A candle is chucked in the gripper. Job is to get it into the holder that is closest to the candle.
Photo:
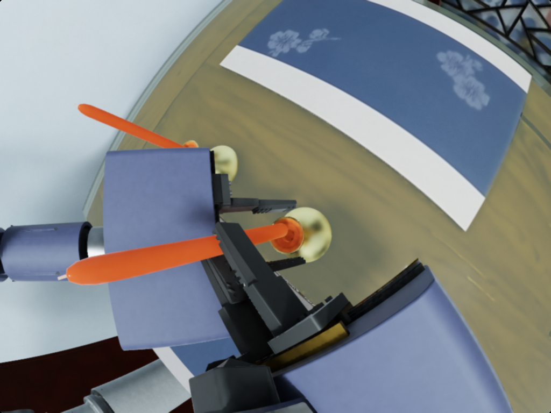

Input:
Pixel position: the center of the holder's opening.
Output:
(286, 235)

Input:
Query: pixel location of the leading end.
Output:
(282, 229)

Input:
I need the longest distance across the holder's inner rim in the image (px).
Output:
33 px

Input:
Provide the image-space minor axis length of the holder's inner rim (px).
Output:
31 px

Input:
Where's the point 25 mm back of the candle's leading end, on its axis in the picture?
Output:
(268, 233)

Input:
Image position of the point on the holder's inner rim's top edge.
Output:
(286, 218)

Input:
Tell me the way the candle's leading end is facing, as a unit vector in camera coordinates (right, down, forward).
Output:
[0.45, -0.02, 0.89]

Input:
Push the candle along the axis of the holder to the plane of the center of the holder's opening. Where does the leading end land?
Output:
(288, 230)

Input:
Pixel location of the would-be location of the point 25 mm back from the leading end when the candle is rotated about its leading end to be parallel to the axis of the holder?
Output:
(271, 229)

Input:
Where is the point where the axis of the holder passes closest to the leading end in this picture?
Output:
(279, 235)

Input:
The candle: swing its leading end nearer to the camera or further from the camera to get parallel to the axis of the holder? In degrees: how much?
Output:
further, 6°

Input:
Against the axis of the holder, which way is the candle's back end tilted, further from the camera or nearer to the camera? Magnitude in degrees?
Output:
further, 6°

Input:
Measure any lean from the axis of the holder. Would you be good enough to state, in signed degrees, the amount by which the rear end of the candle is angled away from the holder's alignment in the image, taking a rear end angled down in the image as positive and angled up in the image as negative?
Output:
+7°

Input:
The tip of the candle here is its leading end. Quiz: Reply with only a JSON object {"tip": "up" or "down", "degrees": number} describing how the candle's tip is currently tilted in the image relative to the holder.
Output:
{"tip": "up", "degrees": 7}

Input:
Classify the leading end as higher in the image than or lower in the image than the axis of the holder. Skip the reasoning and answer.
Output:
higher

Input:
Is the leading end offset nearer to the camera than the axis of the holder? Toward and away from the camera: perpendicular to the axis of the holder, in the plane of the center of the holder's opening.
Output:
yes

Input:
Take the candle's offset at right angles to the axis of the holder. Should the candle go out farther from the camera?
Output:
Yes
